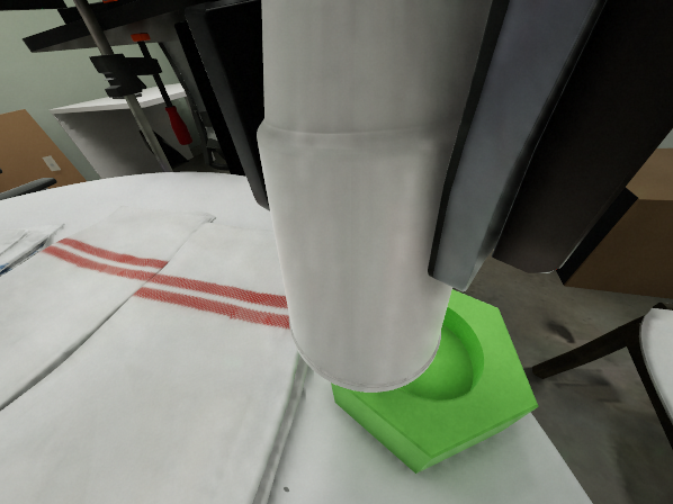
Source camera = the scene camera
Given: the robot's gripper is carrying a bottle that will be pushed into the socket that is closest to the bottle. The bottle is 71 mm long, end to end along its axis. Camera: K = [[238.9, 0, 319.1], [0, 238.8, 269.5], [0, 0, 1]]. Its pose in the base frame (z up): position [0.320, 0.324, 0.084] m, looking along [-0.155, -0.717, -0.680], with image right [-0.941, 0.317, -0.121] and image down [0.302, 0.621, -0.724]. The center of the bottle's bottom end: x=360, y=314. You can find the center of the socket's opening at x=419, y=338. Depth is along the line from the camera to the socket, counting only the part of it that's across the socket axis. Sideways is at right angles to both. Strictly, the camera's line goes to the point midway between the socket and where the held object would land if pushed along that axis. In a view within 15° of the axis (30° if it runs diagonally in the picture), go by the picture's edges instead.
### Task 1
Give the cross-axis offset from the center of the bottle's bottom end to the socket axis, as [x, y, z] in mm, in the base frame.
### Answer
[-26.9, -0.3, 0.0]
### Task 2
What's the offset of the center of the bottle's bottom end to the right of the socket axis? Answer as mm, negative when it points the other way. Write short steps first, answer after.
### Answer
Bottom at x=360, y=314, socket at x=419, y=338
Gap along the axis ≈ 32.1 mm
Pushed straight in, it lands at x=360, y=362
Its miss has a component of 54.0 px to the left
Scale that way ≈ 2.6 px/mm
Offset = 54.0 / 2.6 = 20.8 mm
So: -20.8
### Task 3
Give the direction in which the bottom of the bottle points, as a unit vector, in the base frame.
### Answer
[0.00, 0.01, -1.00]
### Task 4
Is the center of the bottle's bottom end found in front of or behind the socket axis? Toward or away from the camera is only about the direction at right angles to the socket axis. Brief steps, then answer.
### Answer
Bottom at x=360, y=314, socket at x=419, y=338
Gap along the axis ≈ 32.1 mm
Pushed straight in, it lands at x=360, y=362
Its miss has a component of 37.8 px toward the viewer
Scale that way ≈ 2.21 px/mm
Offset = 37.8 / 2.21 = 17.1 mm
So: in front
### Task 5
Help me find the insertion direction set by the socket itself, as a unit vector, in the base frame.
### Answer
[0.00, 0.00, -1.00]
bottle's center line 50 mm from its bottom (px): x=358, y=135
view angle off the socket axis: 33°
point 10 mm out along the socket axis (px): x=423, y=325
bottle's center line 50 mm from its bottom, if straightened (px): x=359, y=135
